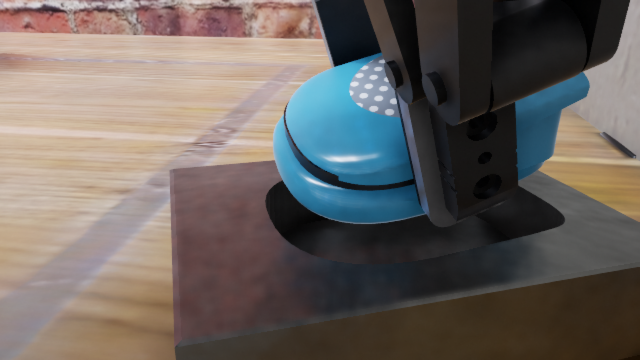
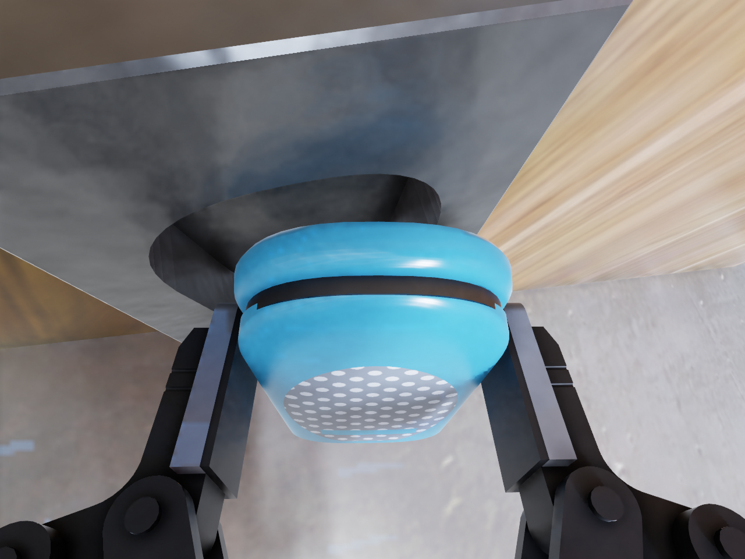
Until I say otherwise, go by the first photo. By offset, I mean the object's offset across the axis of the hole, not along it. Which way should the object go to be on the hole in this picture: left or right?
right
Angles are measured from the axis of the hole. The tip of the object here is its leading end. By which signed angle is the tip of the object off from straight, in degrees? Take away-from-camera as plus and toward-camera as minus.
+16°
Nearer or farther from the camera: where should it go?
nearer
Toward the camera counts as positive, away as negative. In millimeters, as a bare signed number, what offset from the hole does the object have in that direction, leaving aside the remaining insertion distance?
-13.0
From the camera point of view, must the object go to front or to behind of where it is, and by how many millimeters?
To front, 13.0 mm
